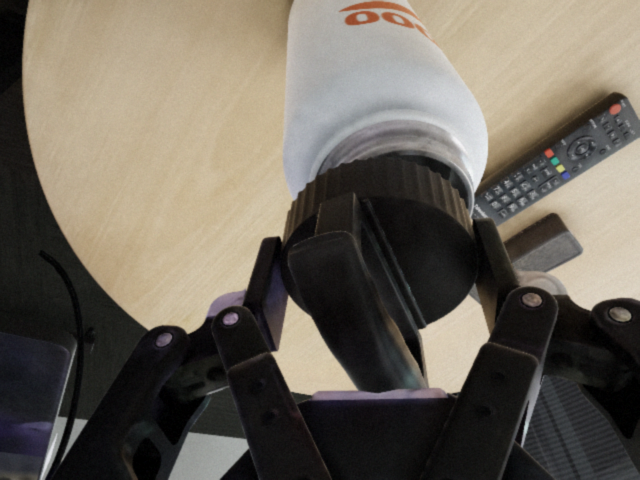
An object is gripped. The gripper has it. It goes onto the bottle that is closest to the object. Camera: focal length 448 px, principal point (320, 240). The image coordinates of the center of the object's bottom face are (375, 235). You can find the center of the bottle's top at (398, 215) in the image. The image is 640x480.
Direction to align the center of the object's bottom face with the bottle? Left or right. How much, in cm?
1.0 cm right
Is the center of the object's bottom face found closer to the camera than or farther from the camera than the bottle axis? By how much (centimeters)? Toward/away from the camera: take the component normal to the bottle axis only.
0.1 cm farther
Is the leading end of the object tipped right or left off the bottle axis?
right
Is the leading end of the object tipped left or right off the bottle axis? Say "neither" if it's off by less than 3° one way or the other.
right
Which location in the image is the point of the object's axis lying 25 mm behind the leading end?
(377, 284)
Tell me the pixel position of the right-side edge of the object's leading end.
(469, 219)
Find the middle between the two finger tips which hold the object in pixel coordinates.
(375, 237)
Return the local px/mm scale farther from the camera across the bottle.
2.0
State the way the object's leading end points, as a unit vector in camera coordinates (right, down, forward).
[0.06, -0.67, 0.74]
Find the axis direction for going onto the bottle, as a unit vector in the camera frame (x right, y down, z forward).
[-0.04, -0.66, 0.75]
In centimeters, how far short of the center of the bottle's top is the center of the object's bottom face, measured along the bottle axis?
0.6 cm
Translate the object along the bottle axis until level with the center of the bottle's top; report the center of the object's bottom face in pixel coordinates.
(373, 224)
